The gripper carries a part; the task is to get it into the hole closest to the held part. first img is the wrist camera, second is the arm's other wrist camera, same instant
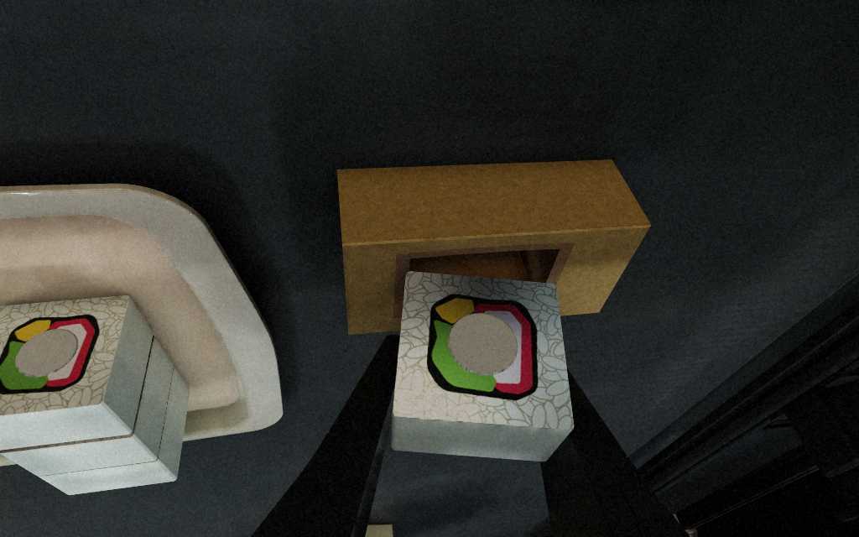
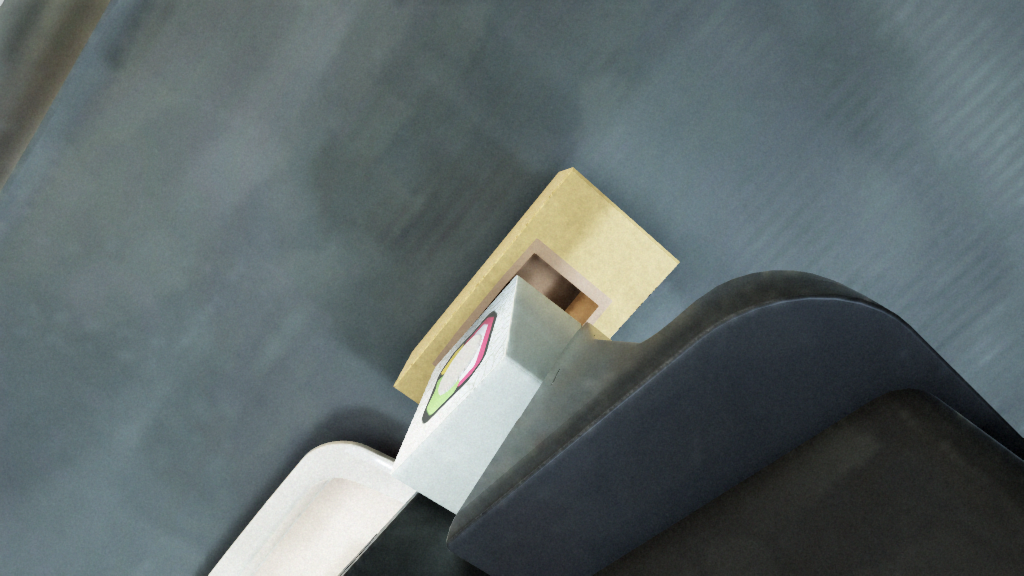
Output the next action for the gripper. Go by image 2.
Tilt the part's rear end 6.8 degrees right and 10.0 degrees towards the camera, pivoting on its leading end. Move the part 4.9 mm right. Then guide it straight in.
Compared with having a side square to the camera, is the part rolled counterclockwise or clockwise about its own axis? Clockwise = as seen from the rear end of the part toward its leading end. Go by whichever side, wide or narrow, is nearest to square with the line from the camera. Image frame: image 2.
clockwise
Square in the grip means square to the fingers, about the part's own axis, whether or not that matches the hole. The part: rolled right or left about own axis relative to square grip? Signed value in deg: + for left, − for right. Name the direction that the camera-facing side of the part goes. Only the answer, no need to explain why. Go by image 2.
0.5
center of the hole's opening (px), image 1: [479, 282]
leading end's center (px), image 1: [475, 300]
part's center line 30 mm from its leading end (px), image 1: [476, 409]
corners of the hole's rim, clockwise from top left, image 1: [410, 257], [560, 247], [537, 302], [405, 314]
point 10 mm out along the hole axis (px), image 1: [487, 311]
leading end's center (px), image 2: [505, 346]
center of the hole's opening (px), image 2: [521, 332]
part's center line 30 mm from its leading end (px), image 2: [491, 424]
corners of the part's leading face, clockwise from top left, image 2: [517, 273], [581, 322], [493, 407], [434, 367]
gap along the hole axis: 8.5 mm
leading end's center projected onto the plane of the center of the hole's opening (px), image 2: [504, 335]
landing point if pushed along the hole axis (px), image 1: [468, 275]
